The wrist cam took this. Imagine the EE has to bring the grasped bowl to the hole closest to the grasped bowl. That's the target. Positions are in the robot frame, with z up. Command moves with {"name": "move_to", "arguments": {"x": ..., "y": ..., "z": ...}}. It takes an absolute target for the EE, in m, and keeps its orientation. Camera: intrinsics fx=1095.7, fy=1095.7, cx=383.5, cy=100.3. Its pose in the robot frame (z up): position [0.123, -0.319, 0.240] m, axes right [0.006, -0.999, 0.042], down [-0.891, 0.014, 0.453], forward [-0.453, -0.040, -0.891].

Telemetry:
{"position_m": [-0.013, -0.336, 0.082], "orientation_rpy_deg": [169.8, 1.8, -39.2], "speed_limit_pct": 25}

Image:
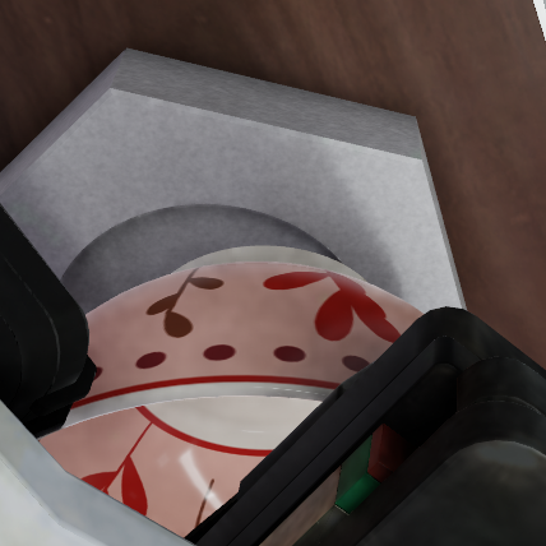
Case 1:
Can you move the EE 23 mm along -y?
{"name": "move_to", "arguments": {"x": -0.013, "y": -0.359, "z": 0.082}}
